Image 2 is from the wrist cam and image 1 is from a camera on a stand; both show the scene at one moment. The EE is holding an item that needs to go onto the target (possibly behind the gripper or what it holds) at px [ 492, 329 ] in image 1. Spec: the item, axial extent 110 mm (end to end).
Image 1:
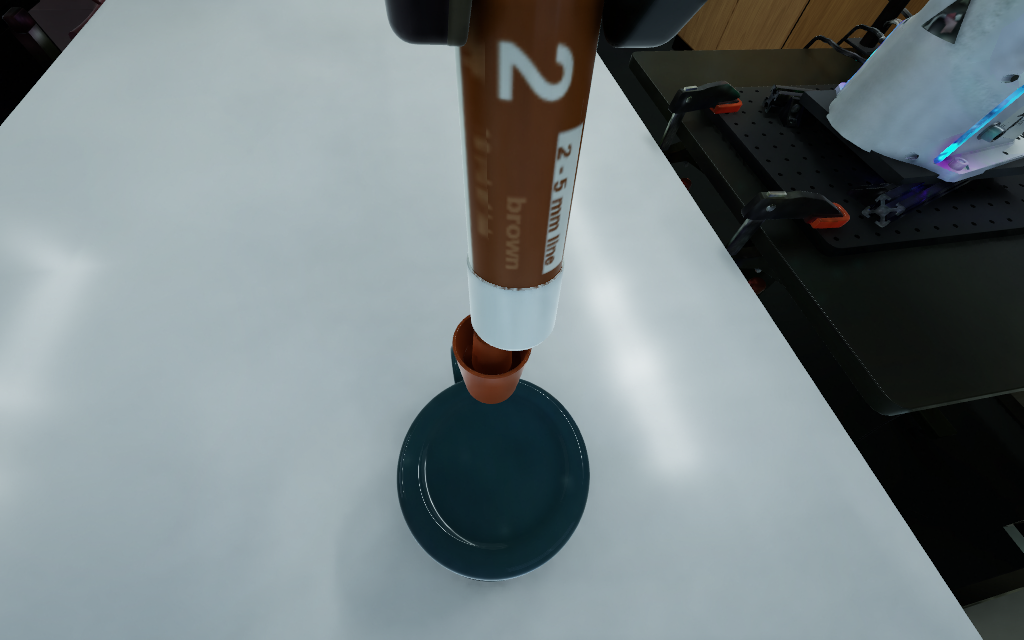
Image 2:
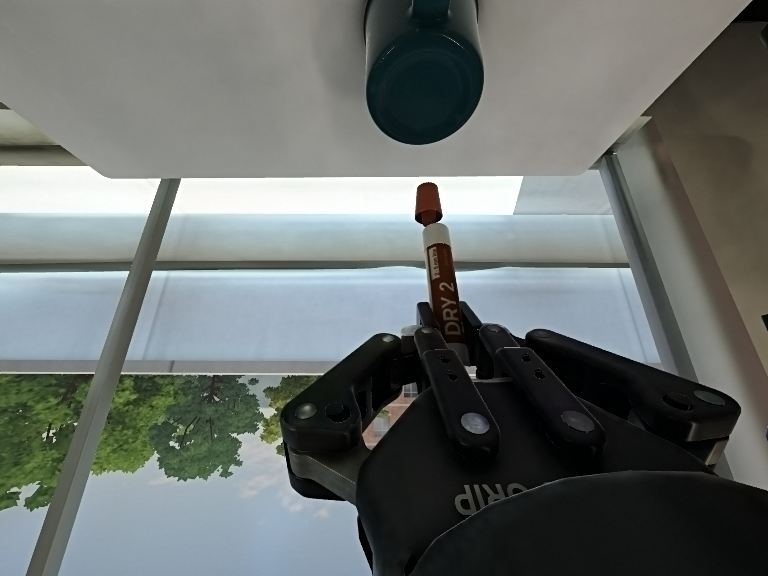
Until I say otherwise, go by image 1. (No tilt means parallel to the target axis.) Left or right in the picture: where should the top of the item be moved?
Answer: Right
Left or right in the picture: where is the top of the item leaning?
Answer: Left
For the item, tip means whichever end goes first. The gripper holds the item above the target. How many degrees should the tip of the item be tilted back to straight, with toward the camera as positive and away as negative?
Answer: -11°
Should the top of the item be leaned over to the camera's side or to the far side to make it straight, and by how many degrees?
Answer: To the camera's side, 11 degrees.
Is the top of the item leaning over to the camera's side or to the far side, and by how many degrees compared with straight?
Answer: To the far side, 11 degrees.
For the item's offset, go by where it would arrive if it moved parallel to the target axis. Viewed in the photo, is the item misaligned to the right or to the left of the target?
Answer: Right
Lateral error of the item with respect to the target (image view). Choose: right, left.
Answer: Right
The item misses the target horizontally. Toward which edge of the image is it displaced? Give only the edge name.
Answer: right
